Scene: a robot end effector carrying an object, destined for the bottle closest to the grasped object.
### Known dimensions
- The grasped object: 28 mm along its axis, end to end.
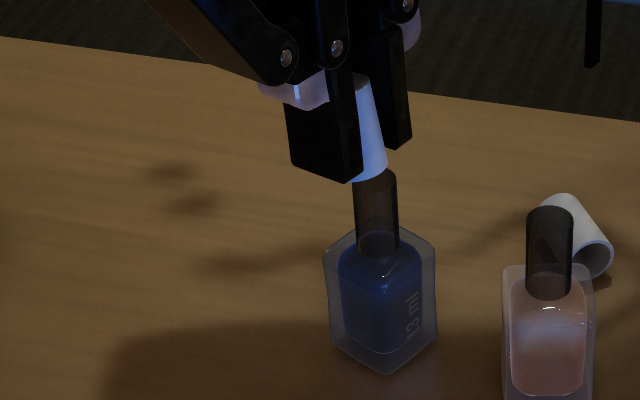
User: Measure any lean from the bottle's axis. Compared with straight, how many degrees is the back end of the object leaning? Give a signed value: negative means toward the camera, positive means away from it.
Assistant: +10°
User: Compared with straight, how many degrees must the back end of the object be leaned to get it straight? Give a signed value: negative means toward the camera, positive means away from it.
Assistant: -10°
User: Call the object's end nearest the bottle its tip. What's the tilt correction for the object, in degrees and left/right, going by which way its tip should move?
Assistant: 8° left
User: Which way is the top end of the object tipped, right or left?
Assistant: It's tipped left.
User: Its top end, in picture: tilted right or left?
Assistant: left
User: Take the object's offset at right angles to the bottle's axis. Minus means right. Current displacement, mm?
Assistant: 4.0 mm
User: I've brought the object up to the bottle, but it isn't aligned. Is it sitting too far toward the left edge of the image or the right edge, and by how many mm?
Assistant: The left edge, 4.0 mm
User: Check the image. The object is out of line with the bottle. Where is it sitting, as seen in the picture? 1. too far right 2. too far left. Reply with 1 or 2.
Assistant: 2
